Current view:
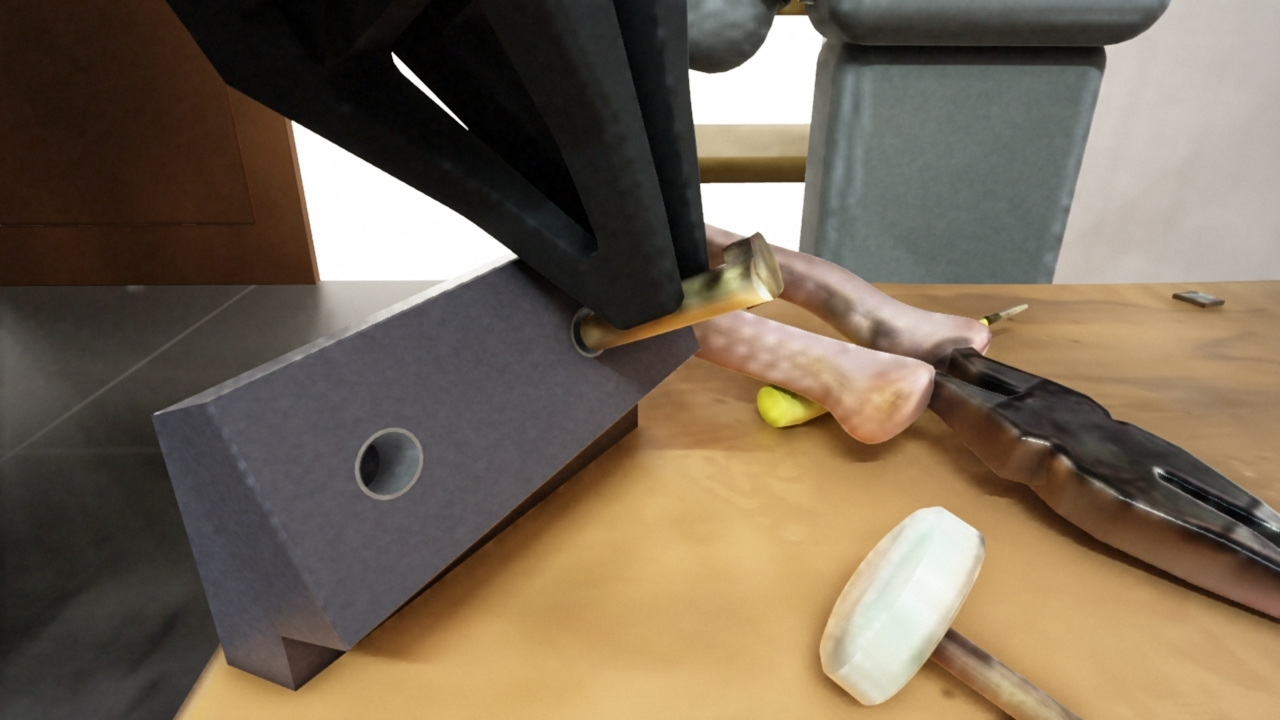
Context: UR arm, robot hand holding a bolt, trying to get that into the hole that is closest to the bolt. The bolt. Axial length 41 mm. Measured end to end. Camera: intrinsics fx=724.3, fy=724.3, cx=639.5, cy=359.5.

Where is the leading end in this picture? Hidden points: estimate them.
(592, 332)
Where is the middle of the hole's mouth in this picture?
(590, 331)
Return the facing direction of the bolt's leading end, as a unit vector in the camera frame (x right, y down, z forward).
[-0.73, 0.20, 0.66]
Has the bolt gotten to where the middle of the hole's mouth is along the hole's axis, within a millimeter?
yes
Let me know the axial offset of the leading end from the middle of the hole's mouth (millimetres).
1.0 mm
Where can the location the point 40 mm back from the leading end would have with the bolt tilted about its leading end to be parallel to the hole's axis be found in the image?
(776, 293)
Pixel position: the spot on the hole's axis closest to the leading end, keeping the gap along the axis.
(594, 330)
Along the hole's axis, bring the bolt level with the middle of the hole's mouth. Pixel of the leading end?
(588, 332)
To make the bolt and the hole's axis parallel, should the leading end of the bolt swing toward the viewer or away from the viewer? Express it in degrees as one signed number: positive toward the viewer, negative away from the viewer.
2
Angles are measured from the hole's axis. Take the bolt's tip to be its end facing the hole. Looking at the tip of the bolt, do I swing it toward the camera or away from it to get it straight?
Toward
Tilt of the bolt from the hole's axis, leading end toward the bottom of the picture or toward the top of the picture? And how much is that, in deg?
down, 4°
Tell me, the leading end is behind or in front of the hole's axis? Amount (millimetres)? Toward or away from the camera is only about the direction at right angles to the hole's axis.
in front, 0.7 mm
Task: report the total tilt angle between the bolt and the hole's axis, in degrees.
5°
